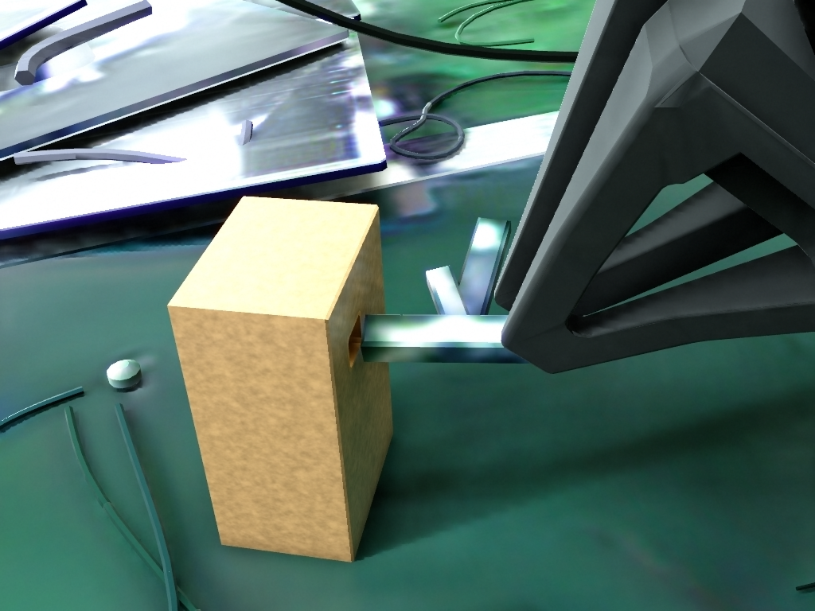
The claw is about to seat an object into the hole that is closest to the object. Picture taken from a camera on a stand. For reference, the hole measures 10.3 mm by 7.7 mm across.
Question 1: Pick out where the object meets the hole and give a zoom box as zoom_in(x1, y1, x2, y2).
zoom_in(300, 190, 550, 440)
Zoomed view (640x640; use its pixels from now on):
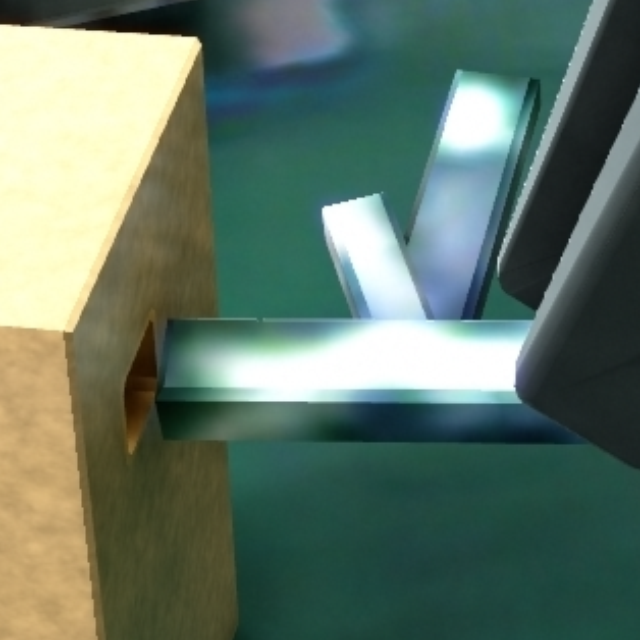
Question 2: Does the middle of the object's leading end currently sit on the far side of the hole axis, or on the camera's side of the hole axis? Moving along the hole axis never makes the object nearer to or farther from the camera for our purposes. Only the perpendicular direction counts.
Far side
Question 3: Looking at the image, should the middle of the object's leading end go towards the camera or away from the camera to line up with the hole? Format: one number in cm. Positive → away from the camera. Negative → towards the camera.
-0.50
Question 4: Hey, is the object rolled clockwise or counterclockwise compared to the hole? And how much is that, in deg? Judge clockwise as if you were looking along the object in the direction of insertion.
14° counterclockwise
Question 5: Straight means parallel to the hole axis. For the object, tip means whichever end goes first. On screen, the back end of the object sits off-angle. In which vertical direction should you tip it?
Down
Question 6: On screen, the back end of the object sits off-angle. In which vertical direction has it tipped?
Up
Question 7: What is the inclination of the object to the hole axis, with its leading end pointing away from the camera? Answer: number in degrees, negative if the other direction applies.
0
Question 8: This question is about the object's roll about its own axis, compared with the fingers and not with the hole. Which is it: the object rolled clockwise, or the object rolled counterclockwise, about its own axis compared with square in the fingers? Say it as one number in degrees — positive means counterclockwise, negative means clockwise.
+7
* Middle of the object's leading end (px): (162, 378)
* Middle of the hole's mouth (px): (141, 386)
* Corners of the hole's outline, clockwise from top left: (152, 314), (158, 386), (129, 460), (122, 387)
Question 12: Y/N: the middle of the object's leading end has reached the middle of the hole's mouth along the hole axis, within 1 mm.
Yes
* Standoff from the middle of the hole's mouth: 0.07 cm
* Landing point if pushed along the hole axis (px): (155, 377)
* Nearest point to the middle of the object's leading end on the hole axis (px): (148, 387)
